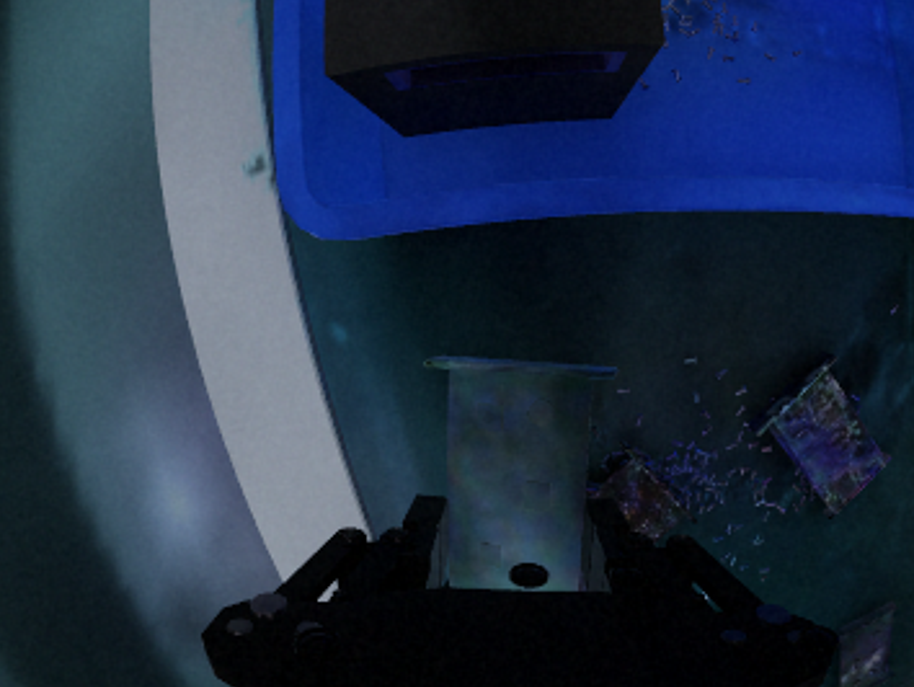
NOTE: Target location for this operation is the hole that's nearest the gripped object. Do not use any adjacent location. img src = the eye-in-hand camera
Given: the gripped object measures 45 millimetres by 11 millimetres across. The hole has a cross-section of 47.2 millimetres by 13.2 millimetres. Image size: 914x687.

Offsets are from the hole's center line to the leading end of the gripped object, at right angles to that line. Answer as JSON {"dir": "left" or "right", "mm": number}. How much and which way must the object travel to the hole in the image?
{"dir": "right", "mm": 2}
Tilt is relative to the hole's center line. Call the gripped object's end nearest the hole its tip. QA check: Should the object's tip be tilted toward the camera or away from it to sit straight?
The tip should be tilted 7° toward the camera.
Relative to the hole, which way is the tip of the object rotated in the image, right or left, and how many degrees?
Right, 8 degrees
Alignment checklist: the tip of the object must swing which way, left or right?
left
